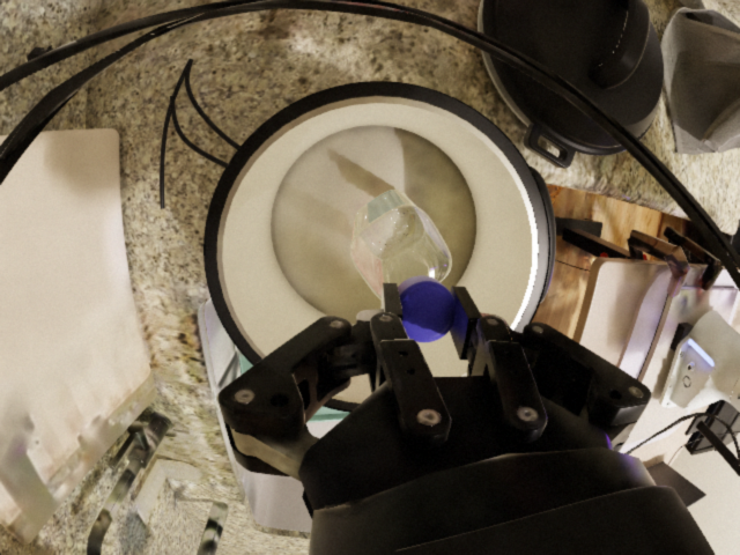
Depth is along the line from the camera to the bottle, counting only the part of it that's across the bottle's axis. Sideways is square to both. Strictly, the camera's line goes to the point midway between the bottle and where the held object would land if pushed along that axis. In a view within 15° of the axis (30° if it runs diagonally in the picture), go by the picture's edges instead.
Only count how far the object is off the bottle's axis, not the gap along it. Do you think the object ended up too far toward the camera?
No

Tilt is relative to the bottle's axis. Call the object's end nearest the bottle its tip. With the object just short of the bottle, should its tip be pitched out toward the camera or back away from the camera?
Out toward the camera

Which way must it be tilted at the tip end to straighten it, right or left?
right

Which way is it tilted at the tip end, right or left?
left
